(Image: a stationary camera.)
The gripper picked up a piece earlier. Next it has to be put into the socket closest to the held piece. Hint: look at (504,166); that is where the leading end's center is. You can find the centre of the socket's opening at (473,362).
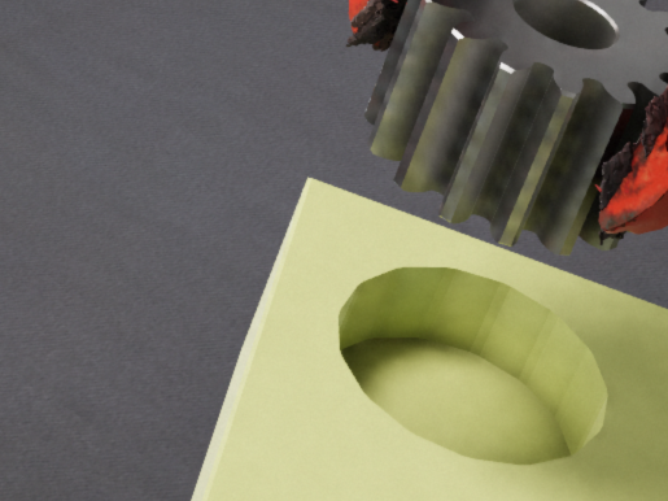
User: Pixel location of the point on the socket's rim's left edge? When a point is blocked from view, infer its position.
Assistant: (342,303)
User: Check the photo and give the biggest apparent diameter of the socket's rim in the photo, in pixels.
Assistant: 284 px
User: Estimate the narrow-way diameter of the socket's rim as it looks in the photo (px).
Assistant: 174 px
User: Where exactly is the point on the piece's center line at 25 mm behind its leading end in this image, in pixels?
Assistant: (565,18)
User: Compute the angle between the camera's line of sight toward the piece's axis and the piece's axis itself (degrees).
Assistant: 61 degrees
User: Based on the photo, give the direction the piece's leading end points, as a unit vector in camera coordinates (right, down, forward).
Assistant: [-0.31, 0.77, 0.55]
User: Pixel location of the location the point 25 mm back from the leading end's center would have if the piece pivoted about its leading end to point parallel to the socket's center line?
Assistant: (565,27)
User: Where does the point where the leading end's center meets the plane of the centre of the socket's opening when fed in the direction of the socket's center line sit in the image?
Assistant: (420,357)
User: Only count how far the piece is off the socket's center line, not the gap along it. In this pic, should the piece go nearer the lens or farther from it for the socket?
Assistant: Farther
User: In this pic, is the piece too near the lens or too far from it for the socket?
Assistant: Too near
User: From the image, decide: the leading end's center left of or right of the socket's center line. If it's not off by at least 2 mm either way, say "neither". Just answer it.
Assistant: Left
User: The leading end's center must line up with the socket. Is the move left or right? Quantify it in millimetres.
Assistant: Right, 7.6 mm
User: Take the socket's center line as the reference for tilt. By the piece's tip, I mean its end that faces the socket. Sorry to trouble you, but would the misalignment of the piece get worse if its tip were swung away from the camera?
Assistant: No
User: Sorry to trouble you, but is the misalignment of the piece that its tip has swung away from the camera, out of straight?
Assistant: No
